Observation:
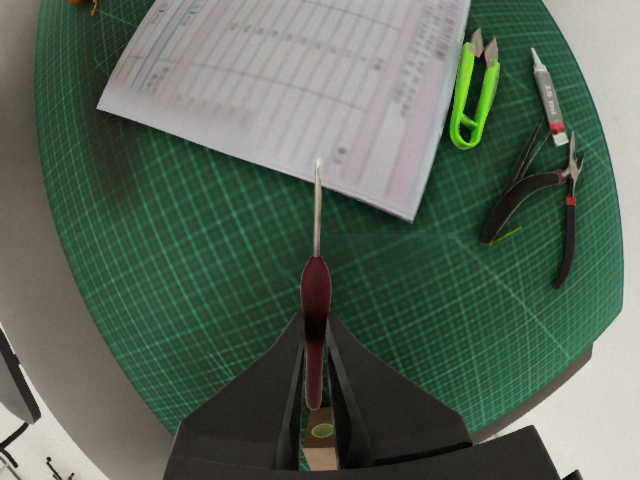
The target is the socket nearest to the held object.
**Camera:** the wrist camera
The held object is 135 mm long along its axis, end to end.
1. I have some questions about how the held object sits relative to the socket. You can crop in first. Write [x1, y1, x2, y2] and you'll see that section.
[260, 350, 360, 450]
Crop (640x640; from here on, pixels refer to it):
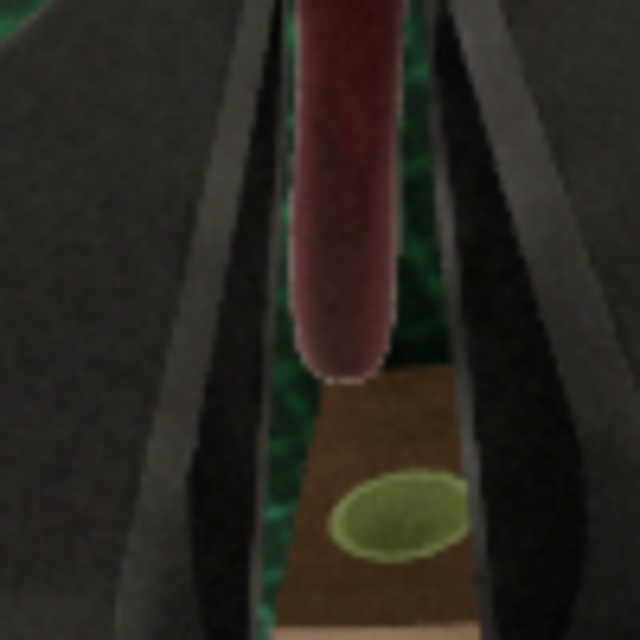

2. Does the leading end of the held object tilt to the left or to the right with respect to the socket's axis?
Left

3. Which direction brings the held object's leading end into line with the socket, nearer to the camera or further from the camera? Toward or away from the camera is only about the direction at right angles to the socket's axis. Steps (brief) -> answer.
Leading end at (343, 366), socket at (405, 514)
Gap along the axis ≈ 17.5 mm
Pushed straight in, it lands at (379, 488)
Its miss has a component of 31.6 px further from the camera
Scale that way ≈ 7.1 px/mm
Offset = 31.6 / 7.1 = 4.5 mm
So: Nearer

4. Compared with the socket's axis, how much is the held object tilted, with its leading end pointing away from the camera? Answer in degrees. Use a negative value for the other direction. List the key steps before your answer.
If it were straight, the held object would be seen about 48° from end-on
It's seen about 31° from end-on
Its rear end leans 48 - 31 = 17° nearer to the camera, so its leading end points further from the camera
So: 17

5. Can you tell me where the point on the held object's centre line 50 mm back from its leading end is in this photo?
(350, 12)

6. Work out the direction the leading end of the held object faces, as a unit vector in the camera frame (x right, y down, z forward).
[-0.03, 0.91, 0.41]
